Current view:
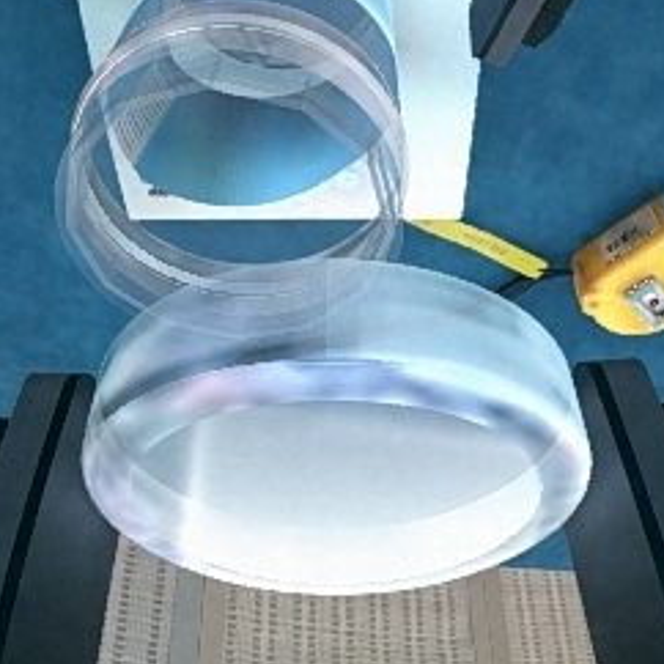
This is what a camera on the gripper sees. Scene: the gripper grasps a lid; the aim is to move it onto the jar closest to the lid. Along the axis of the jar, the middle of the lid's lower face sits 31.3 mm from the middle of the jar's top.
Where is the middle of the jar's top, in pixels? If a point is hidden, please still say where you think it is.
(226, 233)

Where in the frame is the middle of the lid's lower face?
(335, 431)

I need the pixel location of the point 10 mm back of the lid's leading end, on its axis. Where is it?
(335, 507)

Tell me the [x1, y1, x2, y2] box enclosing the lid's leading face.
[99, 259, 570, 528]

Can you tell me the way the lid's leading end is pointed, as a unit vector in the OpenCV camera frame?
[-0.05, -0.68, 0.73]

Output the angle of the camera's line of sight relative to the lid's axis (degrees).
58

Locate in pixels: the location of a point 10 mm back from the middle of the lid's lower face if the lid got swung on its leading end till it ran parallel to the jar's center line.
(335, 508)

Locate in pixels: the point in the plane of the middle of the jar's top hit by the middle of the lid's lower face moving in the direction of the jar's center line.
(337, 248)

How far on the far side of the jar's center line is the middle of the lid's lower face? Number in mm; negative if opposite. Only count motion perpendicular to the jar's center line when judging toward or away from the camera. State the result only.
1

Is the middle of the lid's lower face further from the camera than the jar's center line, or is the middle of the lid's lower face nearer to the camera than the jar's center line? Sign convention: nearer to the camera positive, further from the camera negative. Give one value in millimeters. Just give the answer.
-1

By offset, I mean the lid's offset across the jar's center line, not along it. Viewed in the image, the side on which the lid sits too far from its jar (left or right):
Right

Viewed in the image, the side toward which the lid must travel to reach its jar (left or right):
Left
